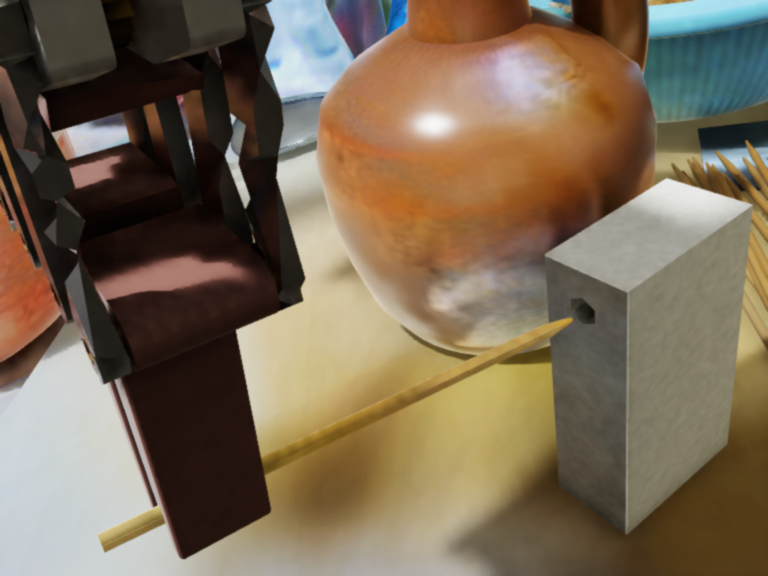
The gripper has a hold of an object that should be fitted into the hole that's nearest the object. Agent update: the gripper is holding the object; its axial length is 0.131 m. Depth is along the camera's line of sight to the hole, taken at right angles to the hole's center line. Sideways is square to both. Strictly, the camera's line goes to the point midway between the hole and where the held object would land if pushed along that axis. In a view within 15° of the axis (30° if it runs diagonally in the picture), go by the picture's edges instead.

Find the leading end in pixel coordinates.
(571, 319)
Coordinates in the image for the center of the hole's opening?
(582, 311)
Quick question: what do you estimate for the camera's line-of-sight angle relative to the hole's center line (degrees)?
54°
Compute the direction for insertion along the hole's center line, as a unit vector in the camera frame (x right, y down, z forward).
[0.78, -0.45, 0.43]
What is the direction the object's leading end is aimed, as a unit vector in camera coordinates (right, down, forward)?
[0.83, -0.32, 0.45]
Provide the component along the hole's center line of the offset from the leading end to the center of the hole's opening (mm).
5.4 mm
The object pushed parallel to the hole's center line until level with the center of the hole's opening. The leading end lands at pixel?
(584, 310)
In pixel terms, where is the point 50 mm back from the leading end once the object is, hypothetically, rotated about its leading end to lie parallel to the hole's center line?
(435, 413)
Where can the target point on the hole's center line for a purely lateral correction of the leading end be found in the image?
(569, 320)
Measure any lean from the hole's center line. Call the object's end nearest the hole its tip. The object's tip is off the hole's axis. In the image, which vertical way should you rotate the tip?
Up
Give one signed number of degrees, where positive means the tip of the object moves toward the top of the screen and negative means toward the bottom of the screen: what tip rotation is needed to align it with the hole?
7
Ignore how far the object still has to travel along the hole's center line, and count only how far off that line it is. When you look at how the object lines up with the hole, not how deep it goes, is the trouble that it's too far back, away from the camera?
No
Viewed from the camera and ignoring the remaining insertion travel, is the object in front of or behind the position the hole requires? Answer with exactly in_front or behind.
in_front
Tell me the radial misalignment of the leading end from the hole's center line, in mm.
0.8 mm
